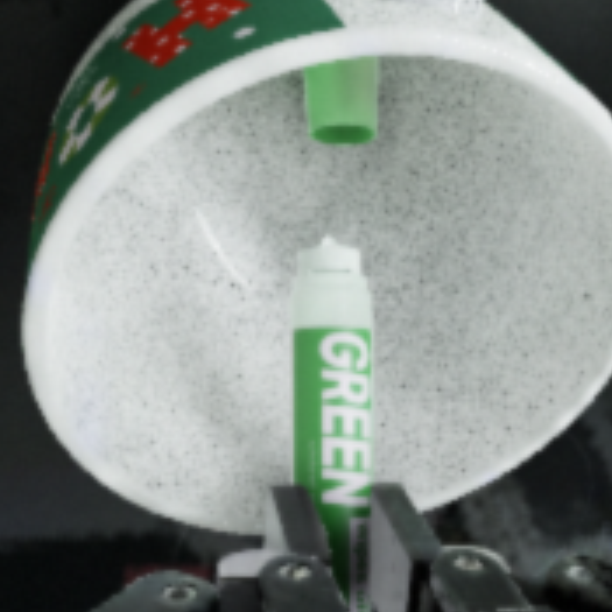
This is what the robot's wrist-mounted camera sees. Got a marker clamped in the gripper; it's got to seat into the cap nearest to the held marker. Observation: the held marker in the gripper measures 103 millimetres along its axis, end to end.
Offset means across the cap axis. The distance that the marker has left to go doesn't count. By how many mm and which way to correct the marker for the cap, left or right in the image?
3.6 mm right

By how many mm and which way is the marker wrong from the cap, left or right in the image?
3.6 mm left

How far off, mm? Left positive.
3.6 mm
